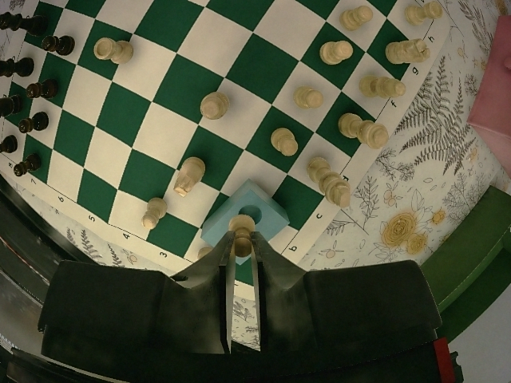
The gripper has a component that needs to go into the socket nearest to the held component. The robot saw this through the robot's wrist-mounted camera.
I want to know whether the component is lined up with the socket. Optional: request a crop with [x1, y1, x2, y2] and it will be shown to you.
[210, 180, 310, 280]
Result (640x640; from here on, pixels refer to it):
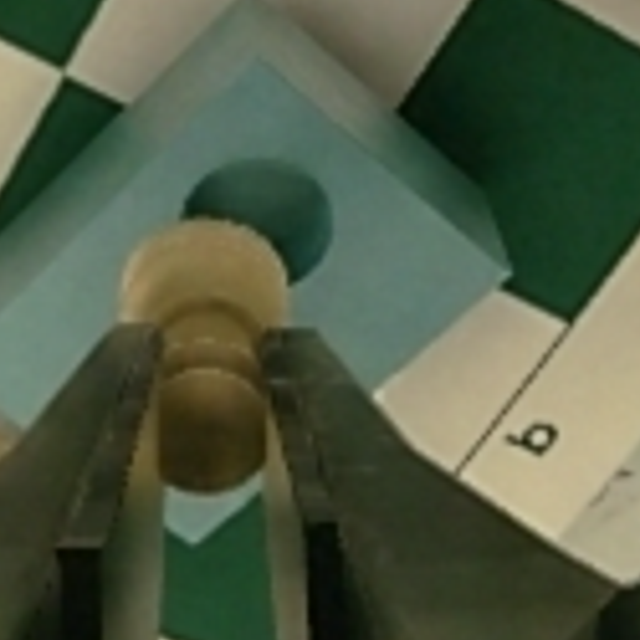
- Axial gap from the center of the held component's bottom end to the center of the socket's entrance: 17.7 mm
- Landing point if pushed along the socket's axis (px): (200, 204)
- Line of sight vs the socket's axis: 29.8 degrees
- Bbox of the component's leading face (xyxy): [120, 217, 287, 359]
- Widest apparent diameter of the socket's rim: 157 px
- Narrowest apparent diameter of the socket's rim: 135 px
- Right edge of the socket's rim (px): (334, 221)
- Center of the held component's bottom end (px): (204, 290)

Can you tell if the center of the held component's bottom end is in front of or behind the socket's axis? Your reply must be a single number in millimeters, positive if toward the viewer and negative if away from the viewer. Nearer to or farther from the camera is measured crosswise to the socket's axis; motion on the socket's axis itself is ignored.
+3.5
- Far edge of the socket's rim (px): (260, 294)
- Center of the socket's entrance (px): (256, 227)

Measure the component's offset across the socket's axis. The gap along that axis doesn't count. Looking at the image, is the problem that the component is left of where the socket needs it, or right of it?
It's left of it.

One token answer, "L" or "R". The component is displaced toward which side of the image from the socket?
L
